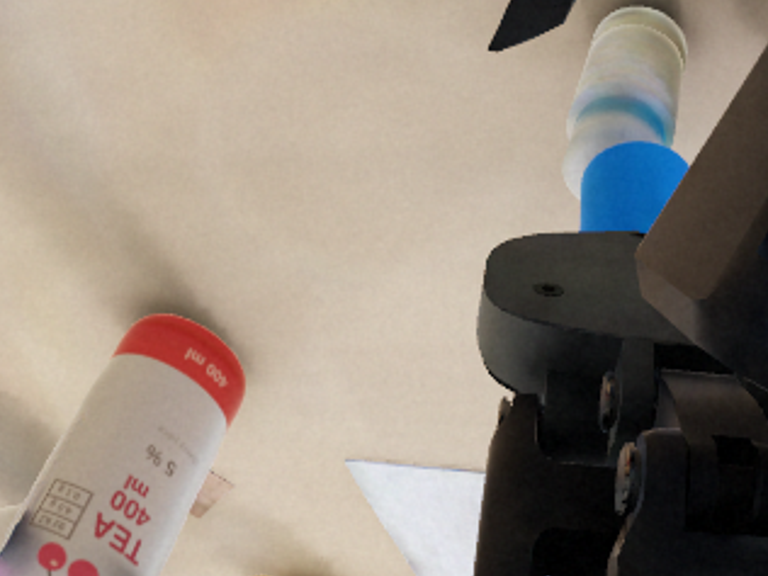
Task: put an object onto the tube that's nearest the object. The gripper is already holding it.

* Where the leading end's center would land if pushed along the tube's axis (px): [640, 171]
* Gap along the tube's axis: 5.0 mm
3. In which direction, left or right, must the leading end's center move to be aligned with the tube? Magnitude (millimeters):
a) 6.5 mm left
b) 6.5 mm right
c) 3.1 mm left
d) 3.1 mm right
a
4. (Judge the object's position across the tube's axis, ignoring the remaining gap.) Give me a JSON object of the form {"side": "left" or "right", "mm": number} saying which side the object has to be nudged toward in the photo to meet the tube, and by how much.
{"side": "left", "mm": 6.5}
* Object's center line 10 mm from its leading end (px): [638, 216]
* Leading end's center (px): [637, 185]
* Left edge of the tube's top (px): [561, 166]
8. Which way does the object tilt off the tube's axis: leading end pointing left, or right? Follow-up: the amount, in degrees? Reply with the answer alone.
Left, 8.4°
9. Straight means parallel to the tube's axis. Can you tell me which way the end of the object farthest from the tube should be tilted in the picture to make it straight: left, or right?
Left
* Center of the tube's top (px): [609, 176]
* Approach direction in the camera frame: [0.15, -0.64, 0.75]
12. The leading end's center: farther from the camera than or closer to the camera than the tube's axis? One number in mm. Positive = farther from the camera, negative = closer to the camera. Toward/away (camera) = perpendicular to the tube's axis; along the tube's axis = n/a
-3.1
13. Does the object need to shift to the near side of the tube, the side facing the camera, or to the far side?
far
